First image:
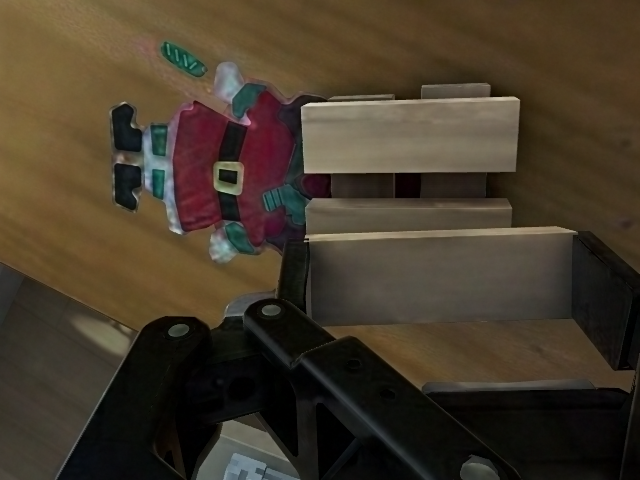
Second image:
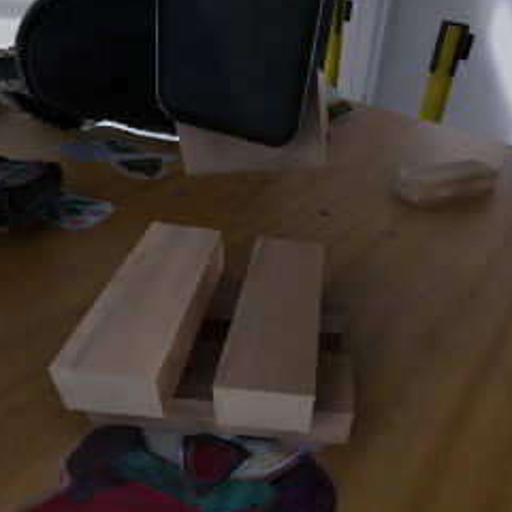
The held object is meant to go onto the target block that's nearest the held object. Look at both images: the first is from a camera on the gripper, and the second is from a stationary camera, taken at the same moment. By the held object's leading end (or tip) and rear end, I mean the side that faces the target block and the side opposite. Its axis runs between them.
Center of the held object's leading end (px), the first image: [431, 270]
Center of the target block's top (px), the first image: [405, 239]
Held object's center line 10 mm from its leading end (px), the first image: [437, 277]
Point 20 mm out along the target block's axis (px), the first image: [402, 257]
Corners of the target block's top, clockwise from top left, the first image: [304, 206], [513, 207], [509, 273], [307, 268]
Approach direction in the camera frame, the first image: [0.18, -0.31, 0.93]
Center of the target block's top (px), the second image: [280, 299]
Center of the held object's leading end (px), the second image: [277, 145]
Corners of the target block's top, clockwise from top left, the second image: [256, 235], [325, 243], [316, 398], [210, 387]
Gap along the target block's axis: 40.1 mm
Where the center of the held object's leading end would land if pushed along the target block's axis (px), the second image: [272, 281]
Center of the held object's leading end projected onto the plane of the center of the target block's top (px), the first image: [430, 230]

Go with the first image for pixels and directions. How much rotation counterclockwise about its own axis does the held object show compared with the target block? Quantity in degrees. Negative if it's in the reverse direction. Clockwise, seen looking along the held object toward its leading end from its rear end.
0

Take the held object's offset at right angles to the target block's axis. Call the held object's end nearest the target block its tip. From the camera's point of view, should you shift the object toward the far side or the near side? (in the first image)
The far side

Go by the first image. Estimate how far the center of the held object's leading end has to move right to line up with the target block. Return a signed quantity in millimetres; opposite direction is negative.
-9.2

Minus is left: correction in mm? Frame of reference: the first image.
-9.2 mm

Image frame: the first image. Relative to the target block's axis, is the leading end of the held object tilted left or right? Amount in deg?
Left, 10°

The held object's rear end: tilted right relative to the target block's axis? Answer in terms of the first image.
Yes

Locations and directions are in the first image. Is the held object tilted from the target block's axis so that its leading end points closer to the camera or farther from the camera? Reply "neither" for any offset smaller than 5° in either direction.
Farther

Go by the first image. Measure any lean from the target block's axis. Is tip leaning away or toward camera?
away

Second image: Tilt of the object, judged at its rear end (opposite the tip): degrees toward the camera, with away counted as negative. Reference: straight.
-11°
